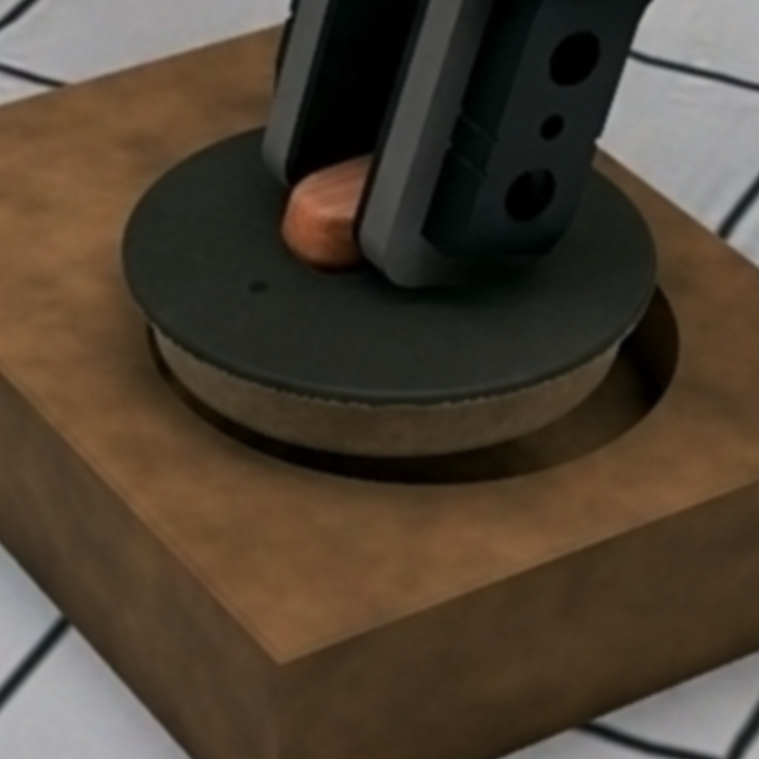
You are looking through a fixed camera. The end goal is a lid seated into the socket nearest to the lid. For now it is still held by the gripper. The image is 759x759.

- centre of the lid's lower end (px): (386, 326)
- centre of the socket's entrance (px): (411, 324)
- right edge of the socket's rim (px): (679, 338)
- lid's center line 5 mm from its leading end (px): (387, 289)
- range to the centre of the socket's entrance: 39.3 cm
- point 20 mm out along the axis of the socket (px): (419, 177)
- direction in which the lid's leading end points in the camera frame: [0.00, 0.84, 0.54]
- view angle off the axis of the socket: 56°
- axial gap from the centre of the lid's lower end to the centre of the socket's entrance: 3.1 mm
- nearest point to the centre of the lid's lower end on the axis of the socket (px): (413, 302)
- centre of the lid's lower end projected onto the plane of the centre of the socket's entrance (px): (385, 348)
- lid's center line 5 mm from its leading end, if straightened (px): (387, 289)
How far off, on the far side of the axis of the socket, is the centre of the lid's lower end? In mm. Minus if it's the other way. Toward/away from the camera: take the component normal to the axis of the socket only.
-5.1
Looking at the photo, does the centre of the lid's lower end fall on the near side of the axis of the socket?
yes
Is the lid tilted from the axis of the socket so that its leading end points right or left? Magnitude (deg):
1° right
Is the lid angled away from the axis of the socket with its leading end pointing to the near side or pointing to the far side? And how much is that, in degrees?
1° to the near side
